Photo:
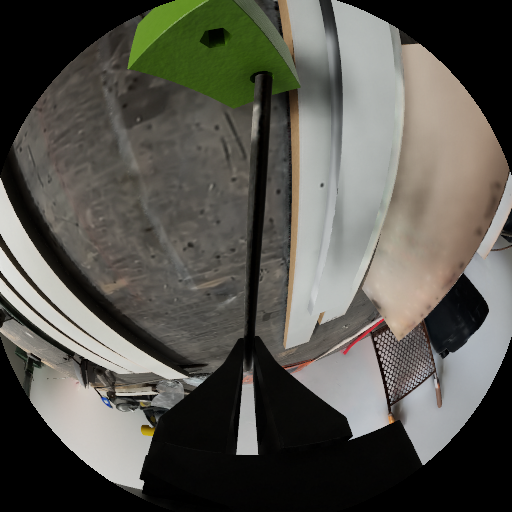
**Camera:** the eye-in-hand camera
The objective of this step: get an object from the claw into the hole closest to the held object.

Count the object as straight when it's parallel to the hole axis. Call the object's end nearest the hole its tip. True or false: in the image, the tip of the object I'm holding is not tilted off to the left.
True
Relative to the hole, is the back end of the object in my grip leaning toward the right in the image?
No
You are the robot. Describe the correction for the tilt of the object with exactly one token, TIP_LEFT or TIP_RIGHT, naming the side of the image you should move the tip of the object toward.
TIP_LEFT
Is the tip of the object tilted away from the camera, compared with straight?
No
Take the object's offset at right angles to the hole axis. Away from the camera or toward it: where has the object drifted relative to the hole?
Toward it
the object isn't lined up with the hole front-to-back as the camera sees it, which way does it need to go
back, away from the camera
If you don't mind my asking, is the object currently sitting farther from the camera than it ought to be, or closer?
closer
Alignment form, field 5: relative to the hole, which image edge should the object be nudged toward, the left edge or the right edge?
Left edge
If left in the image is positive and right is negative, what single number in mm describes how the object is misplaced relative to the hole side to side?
-1 mm
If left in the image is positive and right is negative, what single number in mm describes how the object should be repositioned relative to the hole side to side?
+1 mm
